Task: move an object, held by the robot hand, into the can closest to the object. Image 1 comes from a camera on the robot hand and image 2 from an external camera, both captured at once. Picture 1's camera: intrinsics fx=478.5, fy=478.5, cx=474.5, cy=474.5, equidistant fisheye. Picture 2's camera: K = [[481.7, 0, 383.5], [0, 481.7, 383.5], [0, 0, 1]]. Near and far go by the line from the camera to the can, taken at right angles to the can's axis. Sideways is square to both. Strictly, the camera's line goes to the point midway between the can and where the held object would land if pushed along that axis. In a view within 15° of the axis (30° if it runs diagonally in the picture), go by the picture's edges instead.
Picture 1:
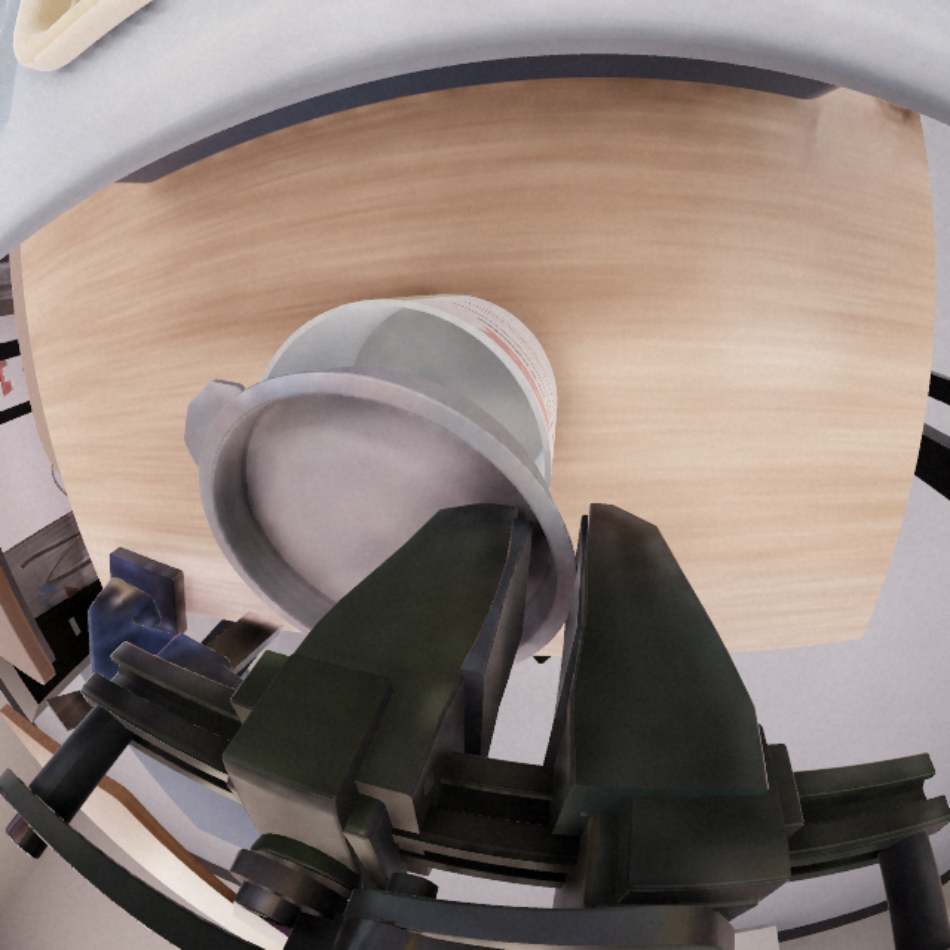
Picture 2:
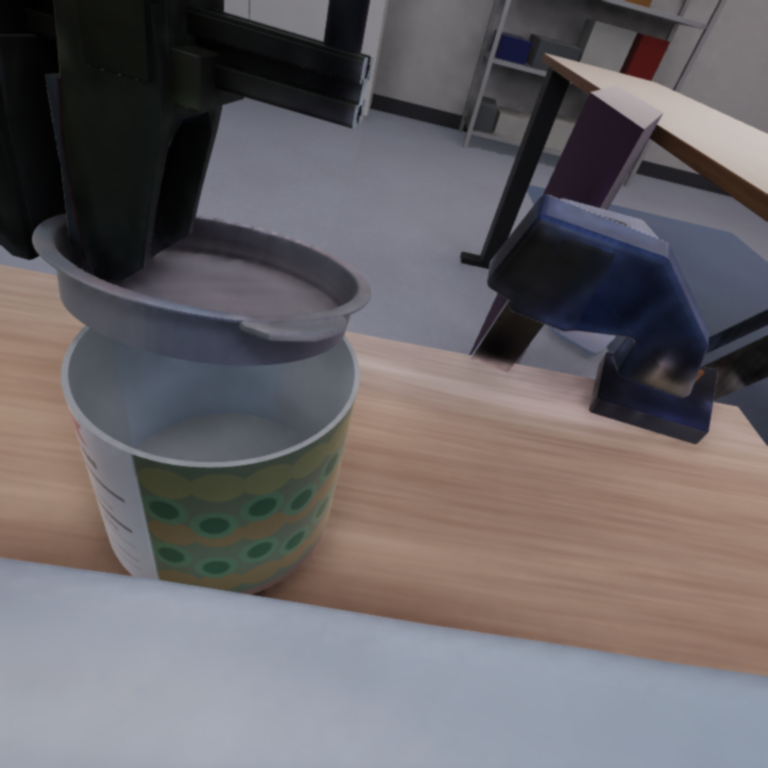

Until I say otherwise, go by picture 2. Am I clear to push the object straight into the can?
No. Tilt the object's back end 6° left and 11° toward the camera, pivoting on its leading end. Shift the object 1.3 mm right and 7.6 mm toward the camera. Then push it straight in.
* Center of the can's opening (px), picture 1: [385, 466]
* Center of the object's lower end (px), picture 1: [389, 522]
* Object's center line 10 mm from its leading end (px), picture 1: [368, 562]
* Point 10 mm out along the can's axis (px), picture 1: [365, 486]
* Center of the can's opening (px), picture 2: [223, 357]
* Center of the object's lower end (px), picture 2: [216, 300]
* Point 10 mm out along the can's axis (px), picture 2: [223, 321]
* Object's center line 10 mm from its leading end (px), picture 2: [221, 257]
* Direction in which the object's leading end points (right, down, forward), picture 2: [-0.25, 0.85, 0.46]
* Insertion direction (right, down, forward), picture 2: [-0.20, 0.74, 0.64]
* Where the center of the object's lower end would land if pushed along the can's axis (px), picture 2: [217, 337]
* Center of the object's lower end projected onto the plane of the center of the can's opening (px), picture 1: [406, 498]
